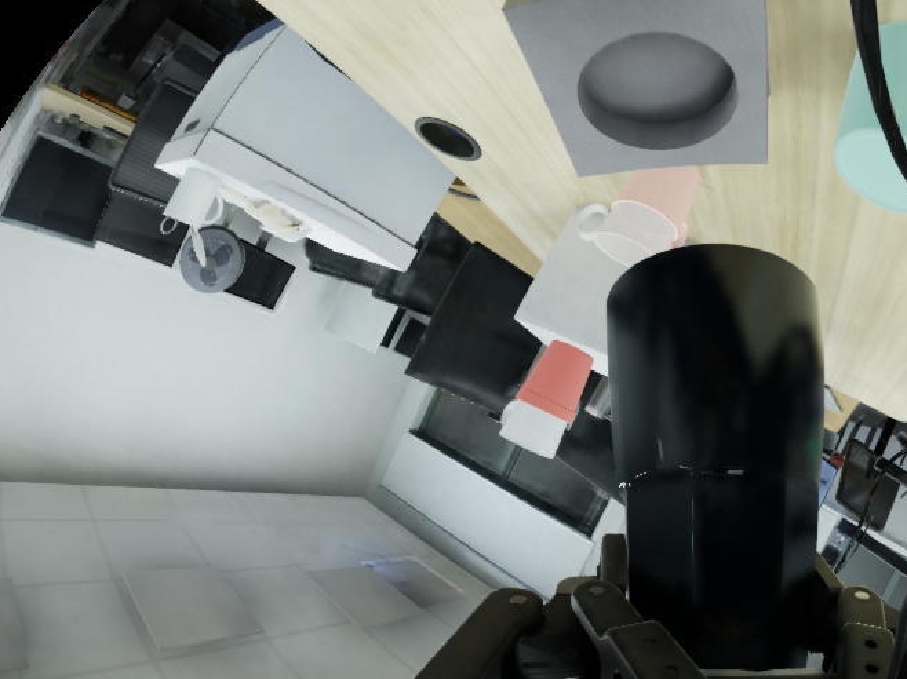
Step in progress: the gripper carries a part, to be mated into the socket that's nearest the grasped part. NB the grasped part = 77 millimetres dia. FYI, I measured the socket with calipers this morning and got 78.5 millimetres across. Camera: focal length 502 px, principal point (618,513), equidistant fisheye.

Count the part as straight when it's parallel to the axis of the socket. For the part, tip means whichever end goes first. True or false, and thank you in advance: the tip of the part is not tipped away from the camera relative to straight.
False
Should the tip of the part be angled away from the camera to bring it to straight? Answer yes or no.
no
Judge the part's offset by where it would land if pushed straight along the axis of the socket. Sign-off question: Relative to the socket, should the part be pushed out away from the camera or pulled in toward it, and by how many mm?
In toward the camera, 3.2 mm
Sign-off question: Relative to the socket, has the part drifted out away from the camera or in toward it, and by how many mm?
Out away from the camera, 3.2 mm
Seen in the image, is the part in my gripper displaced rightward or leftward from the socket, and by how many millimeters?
Rightward, 20.2 mm
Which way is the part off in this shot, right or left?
It's off to the right.
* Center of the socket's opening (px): (657,95)
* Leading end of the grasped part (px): (713,311)
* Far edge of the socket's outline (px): (662,150)
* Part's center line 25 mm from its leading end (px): (716,372)
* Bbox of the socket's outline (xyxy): [577, 31, 738, 149]
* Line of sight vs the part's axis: 56°
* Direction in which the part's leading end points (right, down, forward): [0.04, -0.98, 0.18]
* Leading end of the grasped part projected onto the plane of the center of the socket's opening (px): (699,99)
